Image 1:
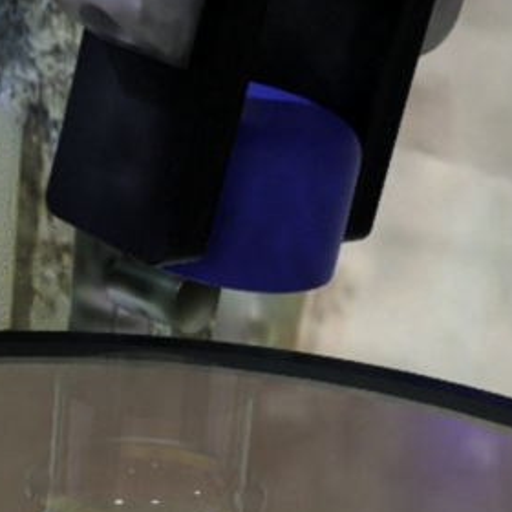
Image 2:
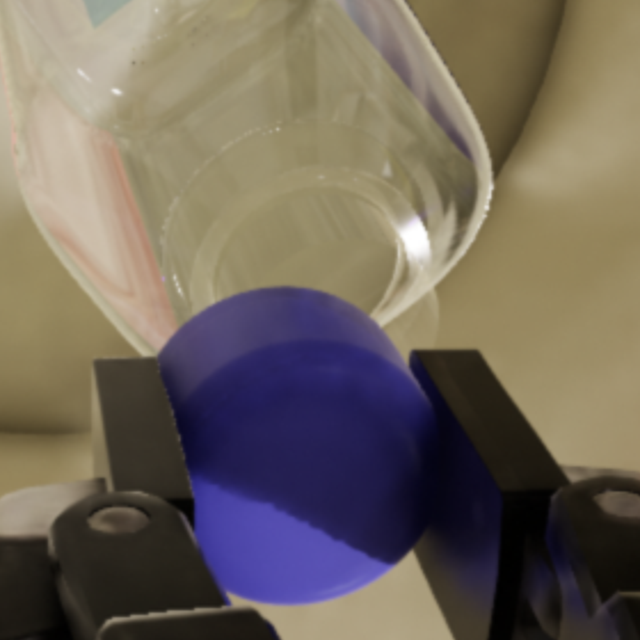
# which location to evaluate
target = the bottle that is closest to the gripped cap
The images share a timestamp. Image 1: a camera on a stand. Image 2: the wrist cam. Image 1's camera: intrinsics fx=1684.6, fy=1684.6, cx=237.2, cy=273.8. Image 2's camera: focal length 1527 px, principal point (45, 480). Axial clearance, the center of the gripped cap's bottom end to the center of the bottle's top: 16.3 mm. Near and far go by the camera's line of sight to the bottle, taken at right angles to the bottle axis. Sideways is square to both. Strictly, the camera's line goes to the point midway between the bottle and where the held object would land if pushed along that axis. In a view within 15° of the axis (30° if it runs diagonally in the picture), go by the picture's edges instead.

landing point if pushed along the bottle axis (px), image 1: (207, 364)
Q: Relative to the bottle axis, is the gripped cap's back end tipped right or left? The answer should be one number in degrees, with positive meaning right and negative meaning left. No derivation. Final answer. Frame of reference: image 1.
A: +8
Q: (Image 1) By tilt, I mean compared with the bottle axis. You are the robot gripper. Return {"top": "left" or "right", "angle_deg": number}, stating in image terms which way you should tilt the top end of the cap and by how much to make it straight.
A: {"top": "left", "angle_deg": 8}
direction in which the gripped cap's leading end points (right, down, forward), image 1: [-0.22, 0.92, 0.32]
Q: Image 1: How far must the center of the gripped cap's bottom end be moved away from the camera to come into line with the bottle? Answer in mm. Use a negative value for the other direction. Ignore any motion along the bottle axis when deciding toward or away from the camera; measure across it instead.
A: -9.5
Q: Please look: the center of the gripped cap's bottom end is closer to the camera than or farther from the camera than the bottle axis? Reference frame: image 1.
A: farther
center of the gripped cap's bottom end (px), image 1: (217, 247)
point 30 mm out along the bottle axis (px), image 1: (173, 155)
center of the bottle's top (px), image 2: (337, 333)
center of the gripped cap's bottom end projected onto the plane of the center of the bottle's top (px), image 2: (244, 346)
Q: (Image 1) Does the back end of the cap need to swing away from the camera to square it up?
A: Yes
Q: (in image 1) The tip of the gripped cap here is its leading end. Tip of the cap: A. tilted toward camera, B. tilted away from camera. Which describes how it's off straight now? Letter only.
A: B
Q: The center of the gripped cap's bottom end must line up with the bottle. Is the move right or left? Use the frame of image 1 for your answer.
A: left
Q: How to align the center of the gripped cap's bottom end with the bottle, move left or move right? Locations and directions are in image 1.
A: left
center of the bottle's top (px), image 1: (154, 383)
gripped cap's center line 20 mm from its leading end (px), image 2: (307, 493)
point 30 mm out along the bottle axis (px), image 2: (406, 467)
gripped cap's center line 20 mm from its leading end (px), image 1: (252, 103)
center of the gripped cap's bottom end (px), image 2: (272, 415)
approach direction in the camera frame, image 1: [-0.09, 0.96, 0.27]
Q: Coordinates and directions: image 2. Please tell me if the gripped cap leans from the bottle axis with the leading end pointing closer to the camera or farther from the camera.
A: farther
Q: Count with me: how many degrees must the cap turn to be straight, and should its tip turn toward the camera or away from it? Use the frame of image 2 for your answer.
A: 8 degrees, toward the camera.
